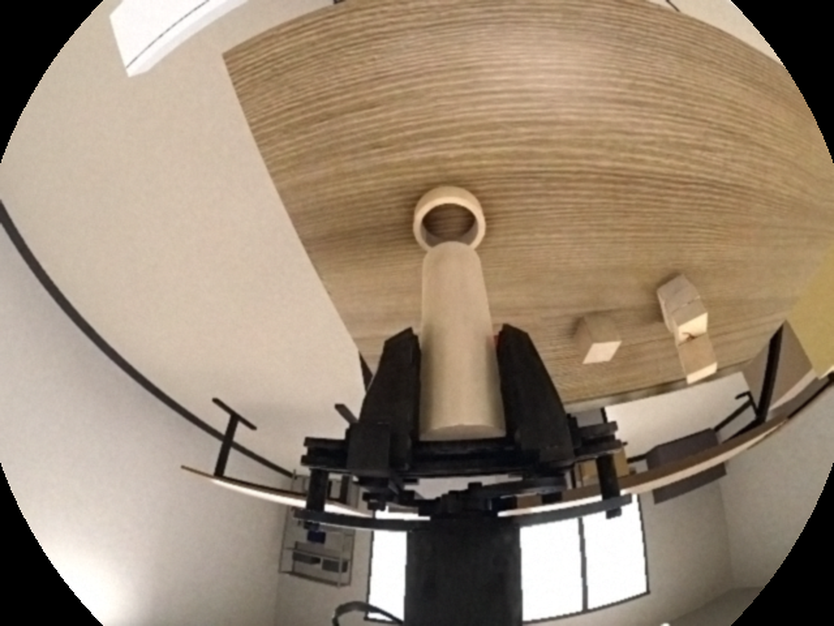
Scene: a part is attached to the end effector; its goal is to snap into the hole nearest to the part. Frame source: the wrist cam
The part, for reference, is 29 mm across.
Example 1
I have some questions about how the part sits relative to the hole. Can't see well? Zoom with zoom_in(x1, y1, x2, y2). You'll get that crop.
zoom_in(260, 150, 620, 510)
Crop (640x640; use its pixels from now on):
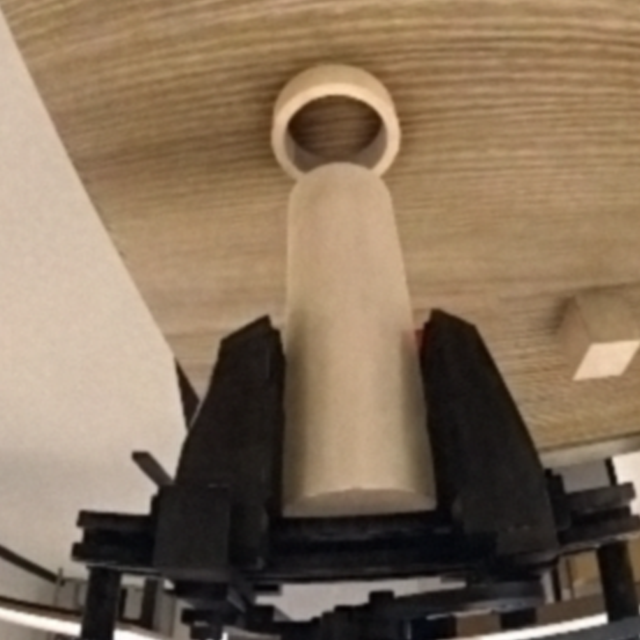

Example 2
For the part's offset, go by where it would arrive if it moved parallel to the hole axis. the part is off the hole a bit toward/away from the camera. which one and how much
away, 5 mm

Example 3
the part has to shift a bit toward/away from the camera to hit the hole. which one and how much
toward, 5 mm

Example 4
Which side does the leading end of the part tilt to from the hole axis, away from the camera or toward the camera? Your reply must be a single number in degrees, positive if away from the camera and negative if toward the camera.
1

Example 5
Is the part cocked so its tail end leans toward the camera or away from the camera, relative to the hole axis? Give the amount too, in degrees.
Toward, 1°

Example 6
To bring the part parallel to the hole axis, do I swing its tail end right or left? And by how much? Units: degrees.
Left, 1°

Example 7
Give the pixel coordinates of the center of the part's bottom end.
[339, 204]

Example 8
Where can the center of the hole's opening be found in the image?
[336, 140]

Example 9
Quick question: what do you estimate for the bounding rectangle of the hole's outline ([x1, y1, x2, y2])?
[284, 95, 387, 181]

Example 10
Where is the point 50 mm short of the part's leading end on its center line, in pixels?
[350, 344]

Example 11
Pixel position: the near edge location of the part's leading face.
[336, 162]

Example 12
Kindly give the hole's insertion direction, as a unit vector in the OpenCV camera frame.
[0.04, -0.74, 0.67]

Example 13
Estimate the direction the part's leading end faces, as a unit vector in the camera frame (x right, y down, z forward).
[0.03, -0.73, 0.68]

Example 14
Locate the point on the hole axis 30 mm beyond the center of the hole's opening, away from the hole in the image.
[340, 199]

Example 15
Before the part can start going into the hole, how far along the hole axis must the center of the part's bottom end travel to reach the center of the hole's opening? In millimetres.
26 mm

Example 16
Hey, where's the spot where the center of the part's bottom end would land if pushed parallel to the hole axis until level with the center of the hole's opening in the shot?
[336, 154]

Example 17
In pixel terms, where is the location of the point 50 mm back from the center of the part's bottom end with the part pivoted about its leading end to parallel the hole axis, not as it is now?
[348, 346]

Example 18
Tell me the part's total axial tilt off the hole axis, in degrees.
1°
